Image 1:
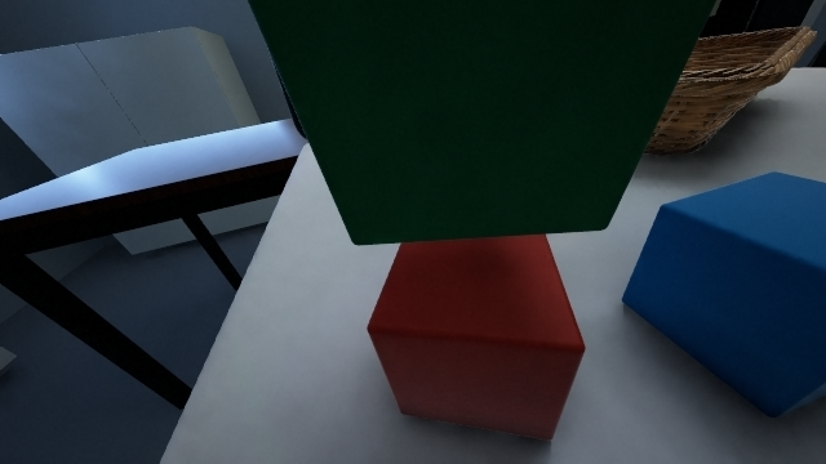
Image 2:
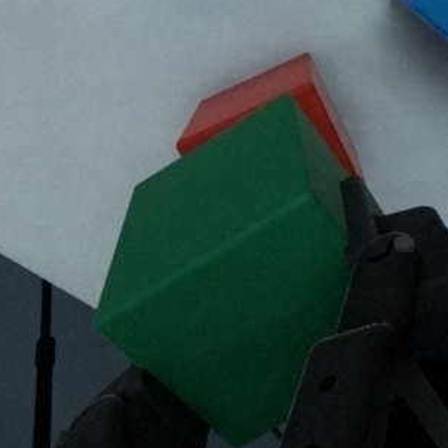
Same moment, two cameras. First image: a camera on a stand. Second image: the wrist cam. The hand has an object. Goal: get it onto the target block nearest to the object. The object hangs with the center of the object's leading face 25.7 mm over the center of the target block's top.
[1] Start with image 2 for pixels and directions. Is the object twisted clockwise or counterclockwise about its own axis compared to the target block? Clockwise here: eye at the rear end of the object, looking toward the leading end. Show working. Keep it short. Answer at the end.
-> Across its leading end, its midline runs from x=187, y=243 to x=334, y=153
Matched to the target block, that would run from x=181, y=236 to x=339, y=161
So it's rolled about 7° counterclockwise
Answer: Counterclockwise

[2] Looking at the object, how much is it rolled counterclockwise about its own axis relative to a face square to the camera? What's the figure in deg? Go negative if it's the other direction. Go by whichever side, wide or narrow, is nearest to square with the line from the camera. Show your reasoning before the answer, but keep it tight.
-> Across its leading end, its midline runs from x=187, y=243 to x=334, y=153
Square to the camera, that would run from x=169, y=207 to x=346, y=191
So it's rolled about 31° counterclockwise
Answer: 31

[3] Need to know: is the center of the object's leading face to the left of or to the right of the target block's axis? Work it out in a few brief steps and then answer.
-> Leading end at x=260, y=199, target block at x=276, y=177
Gap along the axis ≈ 25.7 mm
Pushed straight on, it lands at x=265, y=163
Its miss has a component of 12.4 px left
Scale that way ≈ 3.04 px/mm
Offset = 12.4 / 3.04 = 4.1 mm
Answer: Left

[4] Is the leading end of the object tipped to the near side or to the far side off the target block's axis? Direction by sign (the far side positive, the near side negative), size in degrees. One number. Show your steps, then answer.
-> Leading end at x=260, y=199
30 mm back along its center line: x=264, y=270
If it were straight, that would be at x=252, y=258
The difference has a component of 12.5 px to the far side
At about 3.75 px/mm, that's 12.5 / 3.75 = 3.3 mm
Its rear end leans asin(3.3 / 30) = 6° that way, so its leading end points to the near side
Answer: -6

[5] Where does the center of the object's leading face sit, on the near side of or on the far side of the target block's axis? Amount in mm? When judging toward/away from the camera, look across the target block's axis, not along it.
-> Near side, 4.7 mm

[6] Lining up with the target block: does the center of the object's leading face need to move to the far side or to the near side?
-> Far side

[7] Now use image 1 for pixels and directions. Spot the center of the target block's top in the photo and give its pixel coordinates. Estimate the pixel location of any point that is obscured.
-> x=468, y=265

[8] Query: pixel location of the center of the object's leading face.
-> x=462, y=177

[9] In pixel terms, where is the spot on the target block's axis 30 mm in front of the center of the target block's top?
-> x=464, y=170

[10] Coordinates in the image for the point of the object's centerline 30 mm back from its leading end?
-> x=459, y=40

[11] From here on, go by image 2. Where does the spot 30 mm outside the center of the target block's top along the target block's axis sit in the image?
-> x=272, y=222

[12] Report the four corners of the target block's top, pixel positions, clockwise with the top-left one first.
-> x=172, y=145, x=311, y=81, x=373, y=207, x=243, y=266

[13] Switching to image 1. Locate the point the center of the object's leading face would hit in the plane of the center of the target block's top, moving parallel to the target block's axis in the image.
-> x=465, y=252
